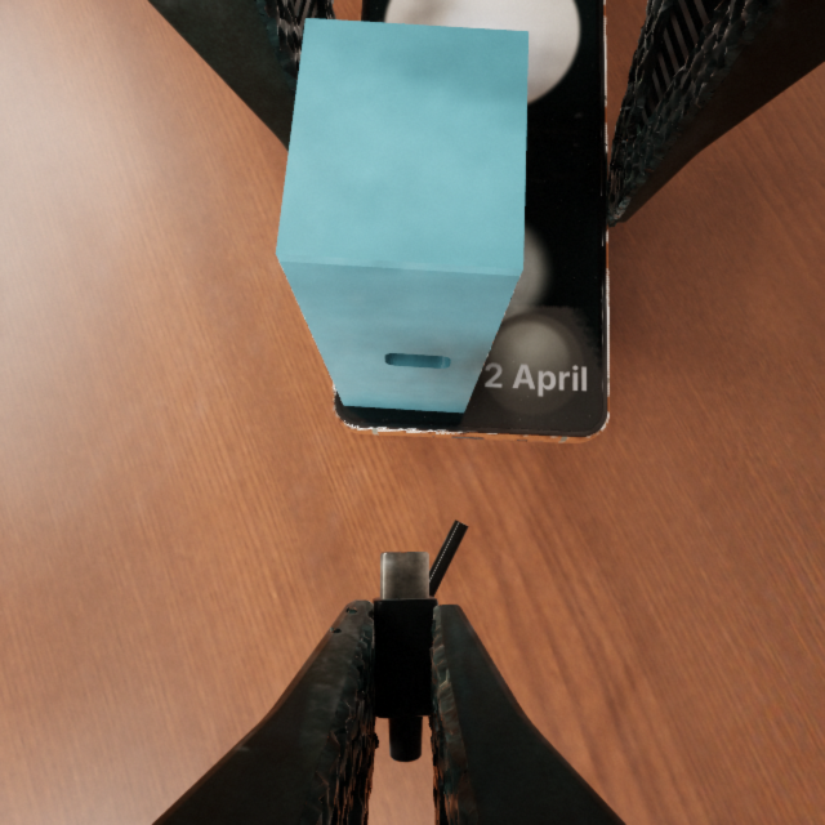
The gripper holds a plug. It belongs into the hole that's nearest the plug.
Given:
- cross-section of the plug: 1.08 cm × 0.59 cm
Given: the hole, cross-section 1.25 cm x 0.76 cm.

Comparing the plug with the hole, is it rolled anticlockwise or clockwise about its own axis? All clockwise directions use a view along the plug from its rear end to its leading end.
Clockwise
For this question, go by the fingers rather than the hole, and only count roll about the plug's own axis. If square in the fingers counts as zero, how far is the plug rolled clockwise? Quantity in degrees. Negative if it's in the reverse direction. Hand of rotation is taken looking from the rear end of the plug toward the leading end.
10
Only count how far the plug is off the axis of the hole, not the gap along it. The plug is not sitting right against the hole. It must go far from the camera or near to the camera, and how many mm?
Far from the camera, by 4 mm.
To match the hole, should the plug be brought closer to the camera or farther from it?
Farther
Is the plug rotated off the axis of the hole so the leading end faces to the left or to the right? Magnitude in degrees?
4 deg left
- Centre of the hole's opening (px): [417, 361]
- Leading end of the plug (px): [404, 552]
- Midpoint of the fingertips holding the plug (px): [404, 637]
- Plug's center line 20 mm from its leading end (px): [405, 678]
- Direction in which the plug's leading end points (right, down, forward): [-0.01, -0.98, 0.21]
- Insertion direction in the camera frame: [0.06, -0.97, 0.23]
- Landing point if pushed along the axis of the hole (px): [417, 353]
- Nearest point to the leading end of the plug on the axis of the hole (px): [405, 551]
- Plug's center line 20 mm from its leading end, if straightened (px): [396, 679]
